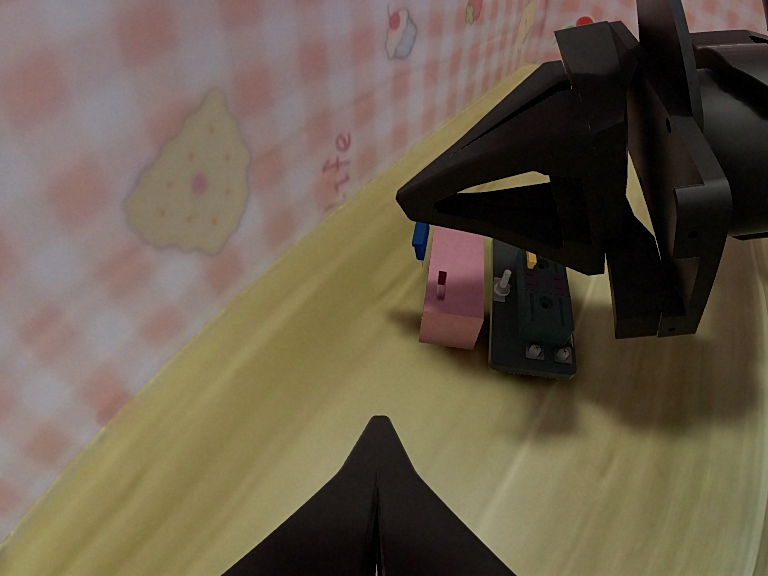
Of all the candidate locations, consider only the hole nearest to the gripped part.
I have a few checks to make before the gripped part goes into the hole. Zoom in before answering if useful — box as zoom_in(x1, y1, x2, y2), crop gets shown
zoom_in(360, 180, 530, 350)
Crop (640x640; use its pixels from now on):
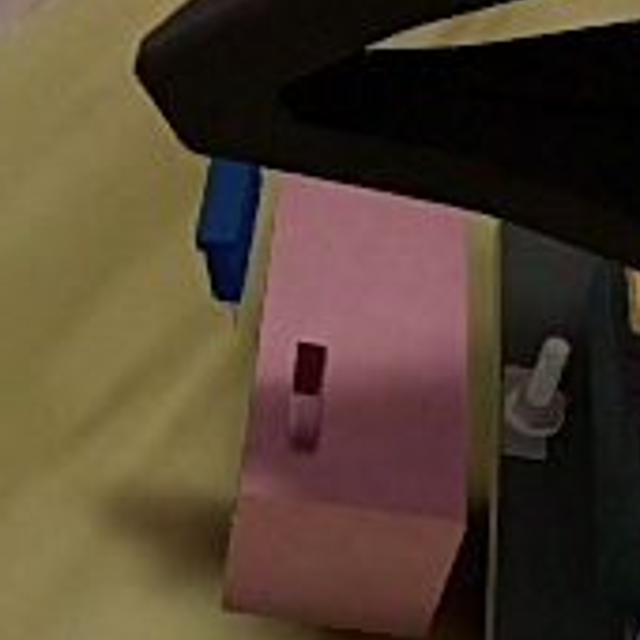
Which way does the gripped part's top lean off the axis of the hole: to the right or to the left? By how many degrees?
Left, 10.2 deg
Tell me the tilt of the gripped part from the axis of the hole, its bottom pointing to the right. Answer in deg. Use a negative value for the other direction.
+10.2
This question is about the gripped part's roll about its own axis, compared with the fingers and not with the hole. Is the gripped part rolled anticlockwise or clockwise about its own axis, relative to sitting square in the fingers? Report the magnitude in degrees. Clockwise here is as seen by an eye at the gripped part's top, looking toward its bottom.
Anticlockwise, 0.1 deg
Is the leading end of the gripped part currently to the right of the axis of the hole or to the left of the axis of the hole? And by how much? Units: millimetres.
Left, 10 mm
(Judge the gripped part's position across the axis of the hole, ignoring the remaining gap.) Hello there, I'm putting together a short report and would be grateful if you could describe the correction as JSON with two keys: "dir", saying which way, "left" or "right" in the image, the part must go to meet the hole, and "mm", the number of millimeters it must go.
{"dir": "right", "mm": 10}
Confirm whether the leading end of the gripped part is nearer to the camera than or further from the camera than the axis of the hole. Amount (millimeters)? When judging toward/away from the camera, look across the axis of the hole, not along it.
Nearer, 8 mm
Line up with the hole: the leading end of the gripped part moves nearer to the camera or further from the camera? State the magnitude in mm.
Further, 8 mm
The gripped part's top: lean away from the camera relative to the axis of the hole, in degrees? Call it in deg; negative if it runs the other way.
-7.6
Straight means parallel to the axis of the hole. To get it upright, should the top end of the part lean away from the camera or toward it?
away
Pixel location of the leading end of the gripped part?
(245, 279)
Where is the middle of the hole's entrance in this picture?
(307, 395)
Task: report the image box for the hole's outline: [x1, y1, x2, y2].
[285, 341, 327, 452]
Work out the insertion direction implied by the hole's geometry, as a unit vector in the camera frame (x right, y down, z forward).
[-0.01, 0.64, 0.77]
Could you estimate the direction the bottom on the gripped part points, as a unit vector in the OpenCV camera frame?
[0.19, 0.55, 0.81]
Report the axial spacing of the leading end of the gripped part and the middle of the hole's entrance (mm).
27 mm
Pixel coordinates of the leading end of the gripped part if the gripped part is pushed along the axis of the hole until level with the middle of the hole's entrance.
(226, 428)
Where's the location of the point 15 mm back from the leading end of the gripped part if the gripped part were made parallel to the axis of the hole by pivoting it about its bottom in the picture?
(258, 182)
